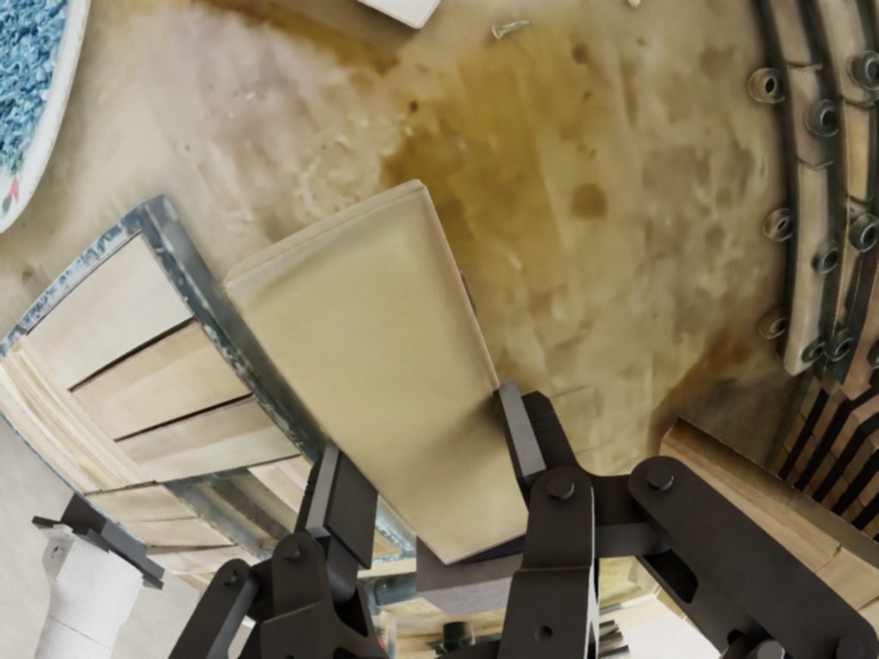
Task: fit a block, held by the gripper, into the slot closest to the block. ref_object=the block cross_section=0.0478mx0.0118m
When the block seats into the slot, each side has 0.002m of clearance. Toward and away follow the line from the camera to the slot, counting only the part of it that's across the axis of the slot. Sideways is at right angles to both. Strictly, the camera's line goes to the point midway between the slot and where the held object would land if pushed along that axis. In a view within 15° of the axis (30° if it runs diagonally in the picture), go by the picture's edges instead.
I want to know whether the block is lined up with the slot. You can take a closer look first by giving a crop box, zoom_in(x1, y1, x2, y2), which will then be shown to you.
zoom_in(290, 119, 830, 659)
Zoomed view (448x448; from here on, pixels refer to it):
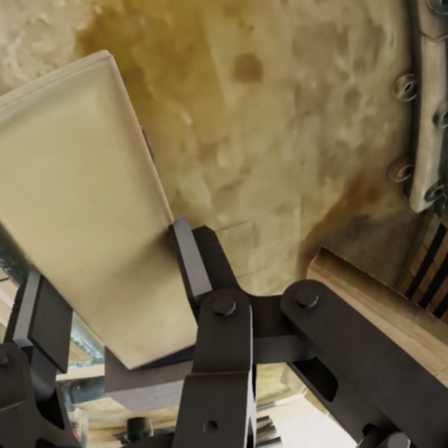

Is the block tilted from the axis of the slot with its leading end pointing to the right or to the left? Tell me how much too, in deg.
left, 1 degree

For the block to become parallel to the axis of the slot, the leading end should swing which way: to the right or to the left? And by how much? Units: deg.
right, 1 degree

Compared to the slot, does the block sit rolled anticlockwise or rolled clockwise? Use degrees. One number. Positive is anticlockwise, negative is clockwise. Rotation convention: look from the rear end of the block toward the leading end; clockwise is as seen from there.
12

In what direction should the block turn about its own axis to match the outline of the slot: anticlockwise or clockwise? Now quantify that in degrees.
clockwise, 12 degrees

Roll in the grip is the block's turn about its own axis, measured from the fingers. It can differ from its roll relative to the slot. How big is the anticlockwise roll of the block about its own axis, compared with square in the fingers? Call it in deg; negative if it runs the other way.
8

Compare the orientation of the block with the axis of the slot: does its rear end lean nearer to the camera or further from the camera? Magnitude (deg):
nearer, 1 degree

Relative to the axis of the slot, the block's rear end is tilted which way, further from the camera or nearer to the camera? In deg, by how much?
nearer, 1 degree

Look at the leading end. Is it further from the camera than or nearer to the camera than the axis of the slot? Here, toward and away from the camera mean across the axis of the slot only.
further

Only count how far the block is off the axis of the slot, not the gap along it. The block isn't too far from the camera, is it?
Yes, it is.
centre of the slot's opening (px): [170, 351]
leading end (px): [167, 345]
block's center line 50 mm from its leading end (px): [139, 299]
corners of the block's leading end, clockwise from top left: [123, 352], [204, 319], [213, 336], [128, 370]
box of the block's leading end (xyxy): [123, 319, 213, 370]
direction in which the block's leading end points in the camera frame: [0.33, 0.77, 0.54]
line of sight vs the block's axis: 27 degrees
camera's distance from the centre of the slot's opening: 18.6 cm
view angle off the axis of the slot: 27 degrees
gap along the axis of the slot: 0.31 cm
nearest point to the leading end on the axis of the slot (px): [169, 349]
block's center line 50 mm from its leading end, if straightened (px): [137, 298]
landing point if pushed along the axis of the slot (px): [168, 347]
